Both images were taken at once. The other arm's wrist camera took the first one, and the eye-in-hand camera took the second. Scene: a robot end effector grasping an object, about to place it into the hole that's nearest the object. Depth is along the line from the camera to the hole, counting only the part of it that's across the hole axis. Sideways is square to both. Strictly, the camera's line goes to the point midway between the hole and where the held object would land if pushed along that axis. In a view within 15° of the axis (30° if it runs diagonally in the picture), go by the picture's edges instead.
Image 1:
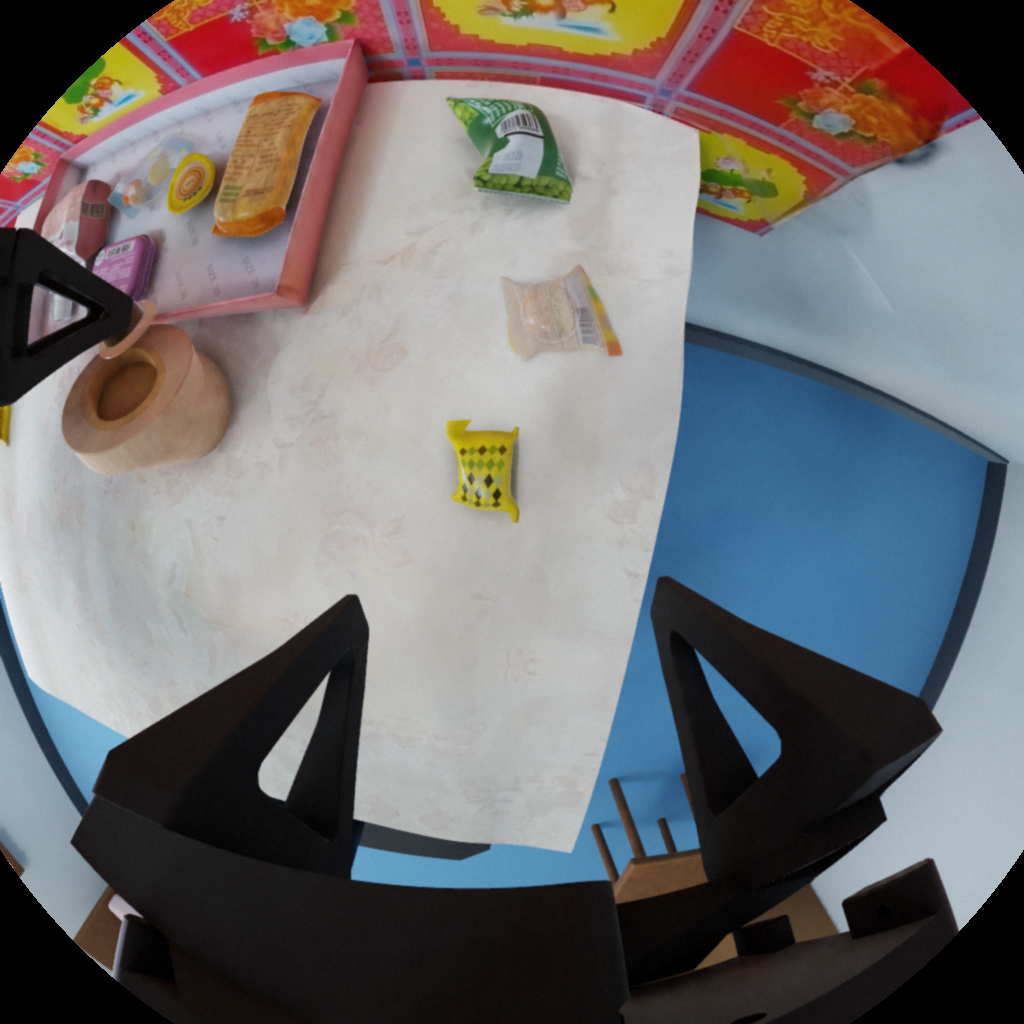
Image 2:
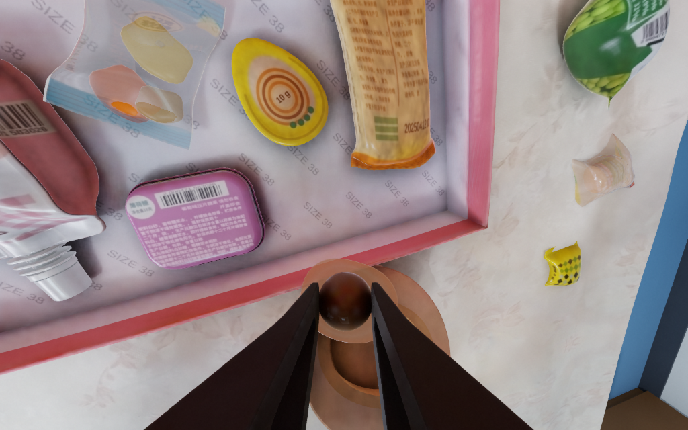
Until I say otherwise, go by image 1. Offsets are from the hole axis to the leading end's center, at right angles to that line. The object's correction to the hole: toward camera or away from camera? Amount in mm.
Toward camera, 24 mm.

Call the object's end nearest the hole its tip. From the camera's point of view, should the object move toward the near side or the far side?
Toward the near side.

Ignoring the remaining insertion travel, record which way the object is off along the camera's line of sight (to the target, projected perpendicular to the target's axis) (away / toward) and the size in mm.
Away, 24 mm

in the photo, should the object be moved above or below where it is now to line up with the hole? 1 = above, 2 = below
2

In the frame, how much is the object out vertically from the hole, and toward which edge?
17 mm, toward the top edge

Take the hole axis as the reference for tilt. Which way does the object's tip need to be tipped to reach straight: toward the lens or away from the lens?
Away from the lens, by 10°.

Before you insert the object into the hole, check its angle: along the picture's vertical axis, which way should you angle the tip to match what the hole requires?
Down

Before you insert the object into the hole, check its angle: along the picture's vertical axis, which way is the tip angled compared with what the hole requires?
Up

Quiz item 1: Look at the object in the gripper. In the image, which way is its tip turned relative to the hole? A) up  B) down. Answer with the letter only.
A
